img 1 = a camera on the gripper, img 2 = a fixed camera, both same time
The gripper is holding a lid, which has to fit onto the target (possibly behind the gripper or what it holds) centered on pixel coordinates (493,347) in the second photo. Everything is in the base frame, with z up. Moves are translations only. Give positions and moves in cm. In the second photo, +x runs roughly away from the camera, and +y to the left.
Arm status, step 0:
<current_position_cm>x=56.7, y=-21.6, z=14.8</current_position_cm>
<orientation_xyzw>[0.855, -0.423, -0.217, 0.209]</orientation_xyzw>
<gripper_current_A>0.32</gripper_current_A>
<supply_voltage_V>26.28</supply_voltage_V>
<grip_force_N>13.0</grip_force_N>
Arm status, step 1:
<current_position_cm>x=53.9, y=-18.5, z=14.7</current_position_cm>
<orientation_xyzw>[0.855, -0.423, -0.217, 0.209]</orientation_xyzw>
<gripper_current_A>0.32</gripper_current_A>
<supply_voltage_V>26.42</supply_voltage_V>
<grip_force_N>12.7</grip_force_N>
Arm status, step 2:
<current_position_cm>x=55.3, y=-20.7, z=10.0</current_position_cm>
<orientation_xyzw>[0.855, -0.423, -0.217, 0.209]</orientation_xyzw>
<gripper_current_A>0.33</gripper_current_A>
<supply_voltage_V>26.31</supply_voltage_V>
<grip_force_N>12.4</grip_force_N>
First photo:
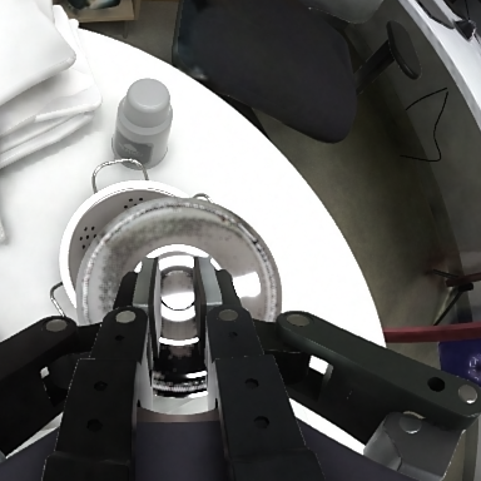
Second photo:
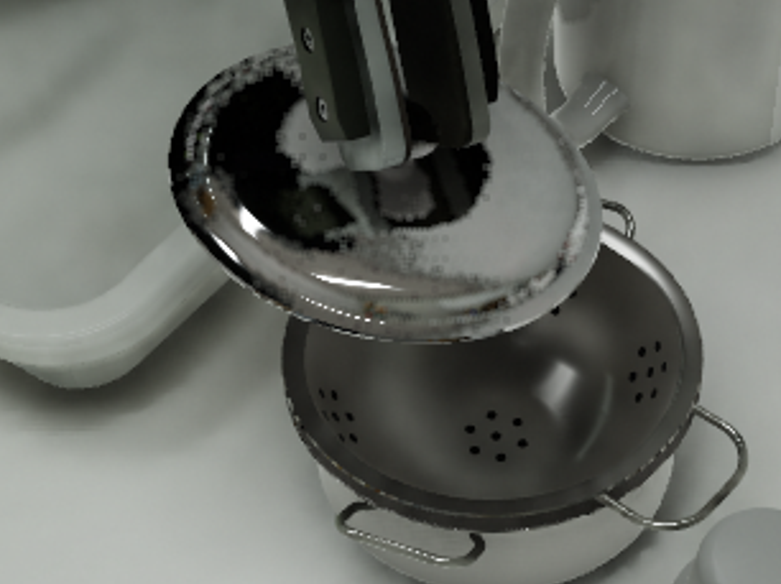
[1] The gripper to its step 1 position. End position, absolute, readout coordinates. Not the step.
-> x=53.9, y=-18.5, z=14.7
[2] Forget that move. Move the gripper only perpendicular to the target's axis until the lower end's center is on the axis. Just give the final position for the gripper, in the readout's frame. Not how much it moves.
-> x=54.2, y=-22.9, z=10.0
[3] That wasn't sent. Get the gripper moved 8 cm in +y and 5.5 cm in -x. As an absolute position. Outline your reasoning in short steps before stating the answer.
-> Now at x=55.3, y=-20.7, z=10.0
Move by x=-5.5, y=8.0, z=0.0
x: 55.3 - 5.5 = 49.8
y: -20.7 + 8.0 = -12.7
z: 10.0 + 0.0 = 10.0
Answer: x=49.8, y=-12.7, z=10.0
